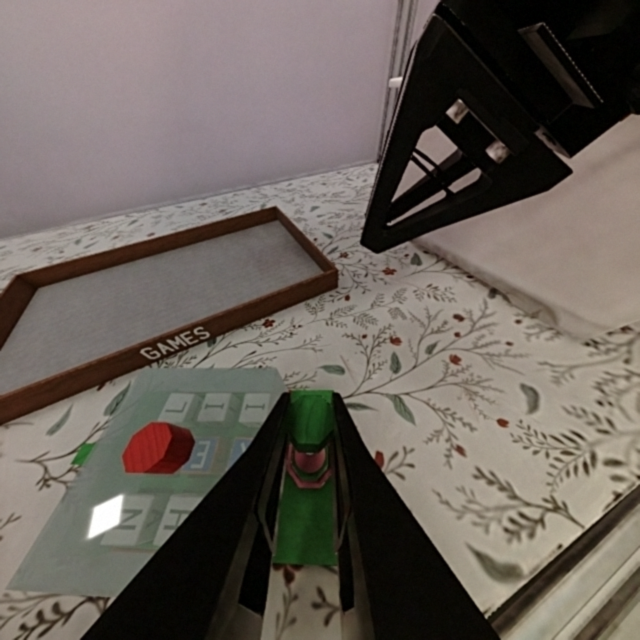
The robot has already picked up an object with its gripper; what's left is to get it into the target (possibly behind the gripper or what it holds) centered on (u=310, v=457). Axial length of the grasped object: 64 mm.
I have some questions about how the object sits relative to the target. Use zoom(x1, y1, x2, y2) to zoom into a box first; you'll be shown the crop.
zoom(240, 400, 370, 530)
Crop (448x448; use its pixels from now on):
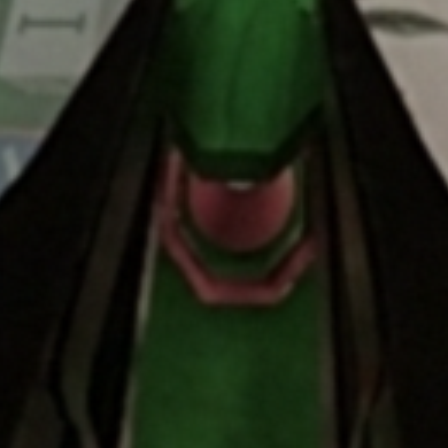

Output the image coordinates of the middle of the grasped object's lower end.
(241, 207)

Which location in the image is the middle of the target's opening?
(243, 198)

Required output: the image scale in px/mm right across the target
5.0

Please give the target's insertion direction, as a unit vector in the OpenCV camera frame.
[0.06, 0.62, 0.78]

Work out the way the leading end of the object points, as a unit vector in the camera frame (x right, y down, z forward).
[-0.03, 0.76, 0.64]

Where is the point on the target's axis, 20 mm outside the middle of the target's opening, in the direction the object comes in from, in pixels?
(232, 189)

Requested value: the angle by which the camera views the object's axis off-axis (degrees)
14

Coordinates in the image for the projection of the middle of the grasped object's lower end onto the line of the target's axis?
(239, 195)

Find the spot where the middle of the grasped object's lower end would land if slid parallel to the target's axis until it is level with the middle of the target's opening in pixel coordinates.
(244, 210)

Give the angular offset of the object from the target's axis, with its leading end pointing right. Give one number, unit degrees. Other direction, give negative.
-5

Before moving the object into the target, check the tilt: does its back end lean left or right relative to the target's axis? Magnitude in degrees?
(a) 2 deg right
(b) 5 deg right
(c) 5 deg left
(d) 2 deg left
b

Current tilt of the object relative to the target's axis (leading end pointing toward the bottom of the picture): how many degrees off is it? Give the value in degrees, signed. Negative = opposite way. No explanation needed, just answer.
+11

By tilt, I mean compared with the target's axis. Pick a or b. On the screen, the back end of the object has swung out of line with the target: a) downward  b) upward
b

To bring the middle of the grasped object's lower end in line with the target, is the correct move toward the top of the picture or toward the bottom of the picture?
up
